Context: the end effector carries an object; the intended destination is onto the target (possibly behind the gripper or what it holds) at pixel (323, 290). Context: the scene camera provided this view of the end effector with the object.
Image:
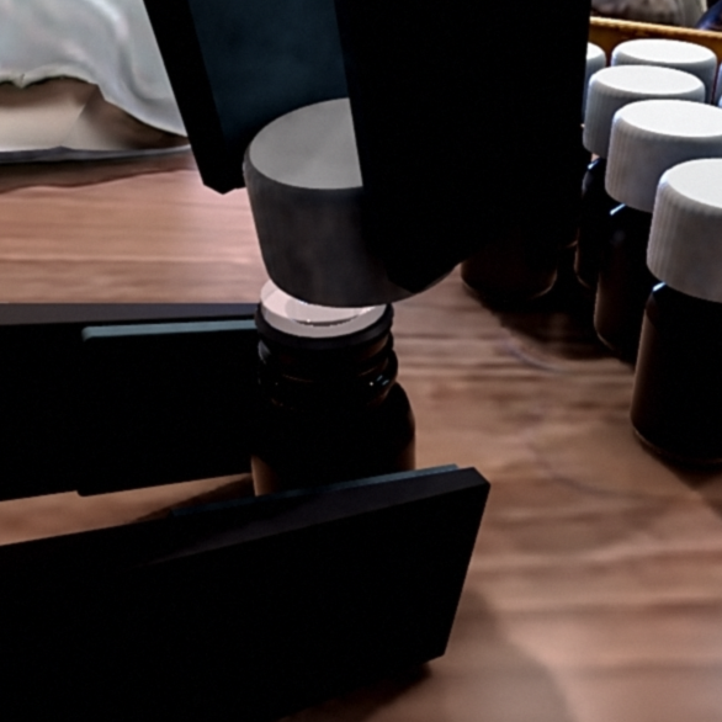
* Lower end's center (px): [365, 247]
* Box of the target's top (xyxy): [259, 262, 385, 322]
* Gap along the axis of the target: 5.7 mm
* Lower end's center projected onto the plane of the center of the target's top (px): [367, 285]
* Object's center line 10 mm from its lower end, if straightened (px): [363, 177]
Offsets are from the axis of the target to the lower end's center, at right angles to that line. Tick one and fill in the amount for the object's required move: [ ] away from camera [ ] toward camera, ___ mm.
Toward camera, 1.1 mm
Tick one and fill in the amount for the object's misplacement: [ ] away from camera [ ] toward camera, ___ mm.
Away from camera, 1.1 mm
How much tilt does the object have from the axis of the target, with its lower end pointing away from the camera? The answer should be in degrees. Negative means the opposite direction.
7
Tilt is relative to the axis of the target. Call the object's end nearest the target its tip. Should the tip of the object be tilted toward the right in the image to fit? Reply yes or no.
no
